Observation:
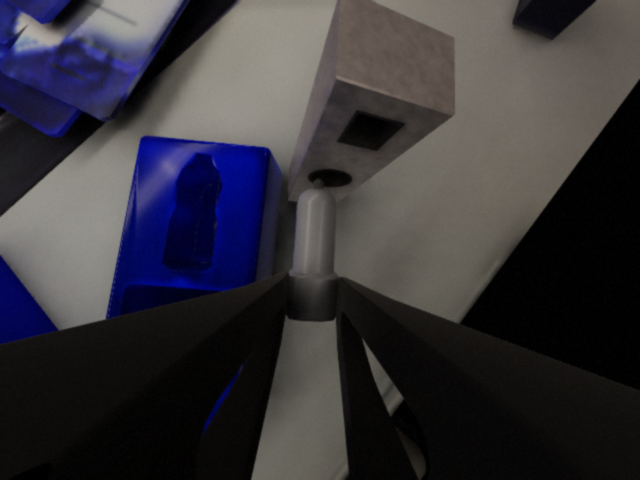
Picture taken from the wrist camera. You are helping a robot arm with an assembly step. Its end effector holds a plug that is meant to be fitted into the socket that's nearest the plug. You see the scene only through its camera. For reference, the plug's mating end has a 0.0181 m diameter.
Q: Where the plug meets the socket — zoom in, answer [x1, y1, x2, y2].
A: [200, 110, 460, 370]
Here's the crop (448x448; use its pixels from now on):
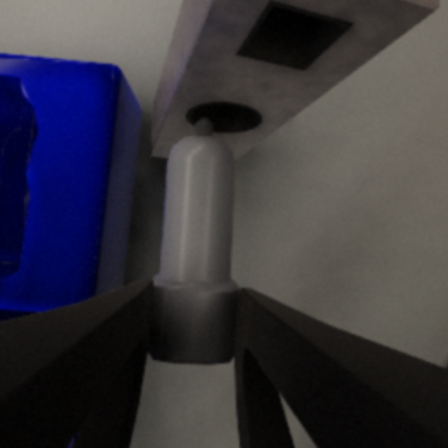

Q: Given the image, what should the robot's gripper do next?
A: Swing the plug's tail end 5° toward the viewer, pivoting on its leading end. Move the plug 5.3 mm to the right and 7.5 mm away from the viewer. Then guide it straight in.

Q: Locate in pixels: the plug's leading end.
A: (204, 118)

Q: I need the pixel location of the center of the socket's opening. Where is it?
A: (223, 119)

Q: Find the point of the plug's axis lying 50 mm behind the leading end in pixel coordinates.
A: (193, 307)

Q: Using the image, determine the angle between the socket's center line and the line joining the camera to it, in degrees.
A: 67°

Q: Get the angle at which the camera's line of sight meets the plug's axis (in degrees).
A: 72°

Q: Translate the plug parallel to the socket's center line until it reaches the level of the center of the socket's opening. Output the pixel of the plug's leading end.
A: (205, 106)

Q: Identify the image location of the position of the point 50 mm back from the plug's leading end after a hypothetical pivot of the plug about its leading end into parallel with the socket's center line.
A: (192, 310)
